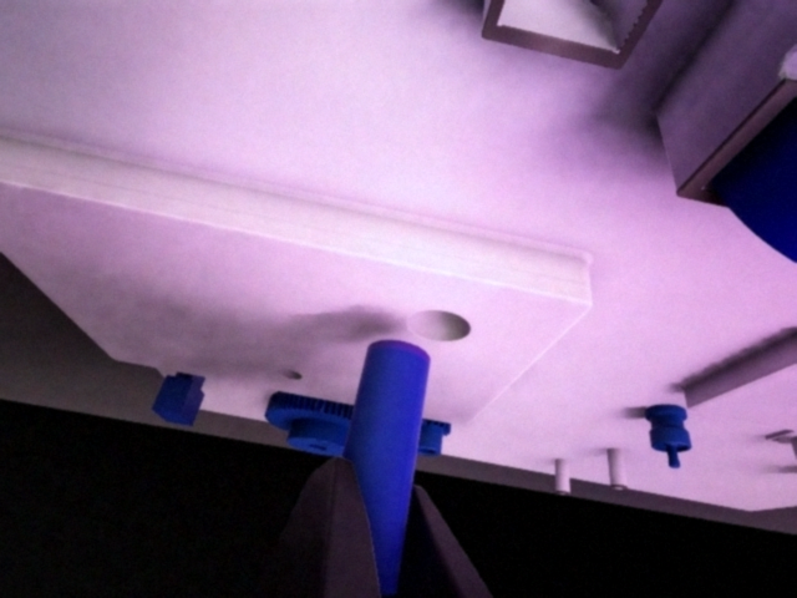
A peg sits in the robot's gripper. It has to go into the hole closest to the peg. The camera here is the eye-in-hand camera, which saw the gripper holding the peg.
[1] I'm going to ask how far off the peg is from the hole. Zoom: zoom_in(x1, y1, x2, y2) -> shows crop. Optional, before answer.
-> zoom_in(260, 240, 560, 540)
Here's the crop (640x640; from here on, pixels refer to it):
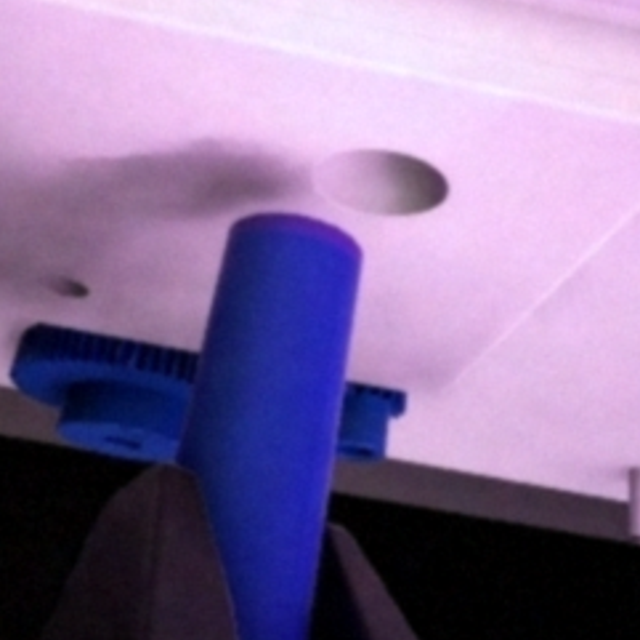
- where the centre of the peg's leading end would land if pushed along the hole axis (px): [308, 161]
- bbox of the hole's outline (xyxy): [313, 150, 447, 217]
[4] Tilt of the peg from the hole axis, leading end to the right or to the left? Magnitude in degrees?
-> 2° right
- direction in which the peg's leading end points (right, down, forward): [0.18, -0.84, 0.52]
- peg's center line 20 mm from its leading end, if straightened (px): [269, 415]
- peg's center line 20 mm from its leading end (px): [262, 414]
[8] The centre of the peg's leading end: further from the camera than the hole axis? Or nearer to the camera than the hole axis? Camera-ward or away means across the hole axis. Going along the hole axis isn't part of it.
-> nearer
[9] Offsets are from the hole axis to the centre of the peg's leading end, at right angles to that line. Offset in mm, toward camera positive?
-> 3.5 mm
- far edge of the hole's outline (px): [373, 215]
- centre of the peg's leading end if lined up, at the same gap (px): [371, 265]
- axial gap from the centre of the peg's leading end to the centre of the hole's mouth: 10.9 mm
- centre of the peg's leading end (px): [296, 242]
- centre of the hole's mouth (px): [380, 185]
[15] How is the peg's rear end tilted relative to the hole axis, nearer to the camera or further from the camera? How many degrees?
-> 0°
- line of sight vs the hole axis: 61°
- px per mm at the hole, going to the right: 8.0
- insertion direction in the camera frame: [0.14, -0.84, 0.52]
